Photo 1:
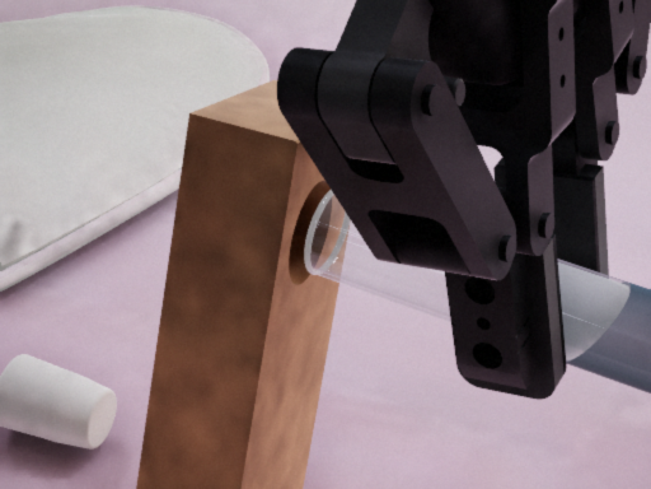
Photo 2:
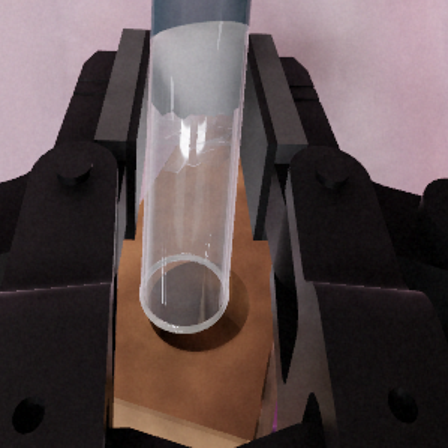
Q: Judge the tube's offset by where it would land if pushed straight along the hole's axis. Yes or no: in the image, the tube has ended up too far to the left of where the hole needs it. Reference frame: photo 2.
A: Yes

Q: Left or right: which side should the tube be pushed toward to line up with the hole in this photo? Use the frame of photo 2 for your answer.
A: right

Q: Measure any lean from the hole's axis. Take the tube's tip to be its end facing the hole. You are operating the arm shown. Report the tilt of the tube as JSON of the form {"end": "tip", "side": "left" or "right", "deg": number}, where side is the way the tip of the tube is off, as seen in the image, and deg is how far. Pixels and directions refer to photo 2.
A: {"end": "tip", "side": "left", "deg": 5}

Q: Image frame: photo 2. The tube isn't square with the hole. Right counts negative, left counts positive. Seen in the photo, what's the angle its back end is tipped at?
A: -5°

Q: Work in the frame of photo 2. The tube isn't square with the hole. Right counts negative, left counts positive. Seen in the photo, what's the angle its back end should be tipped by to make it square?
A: 5°
